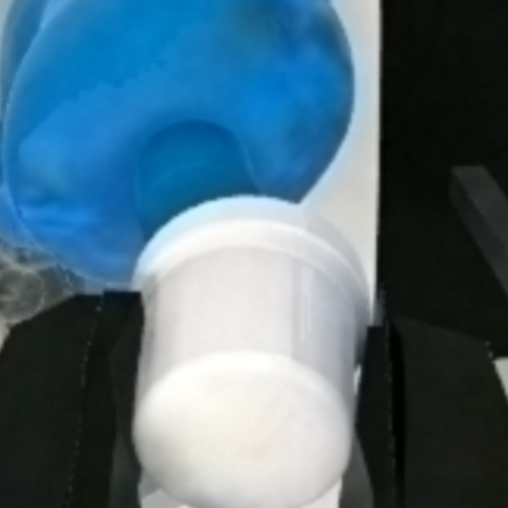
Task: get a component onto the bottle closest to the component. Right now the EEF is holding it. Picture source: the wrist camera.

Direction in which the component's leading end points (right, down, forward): [0.11, -0.55, 0.83]
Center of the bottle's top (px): (201, 218)
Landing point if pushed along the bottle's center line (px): (230, 211)
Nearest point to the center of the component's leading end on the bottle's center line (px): (217, 305)
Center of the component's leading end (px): (250, 298)
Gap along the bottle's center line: 1.91 cm

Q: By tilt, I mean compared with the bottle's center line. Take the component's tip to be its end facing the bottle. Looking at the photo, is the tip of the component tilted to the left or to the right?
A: To the right.

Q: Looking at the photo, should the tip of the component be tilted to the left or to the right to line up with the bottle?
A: To the left.
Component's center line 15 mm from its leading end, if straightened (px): (269, 387)
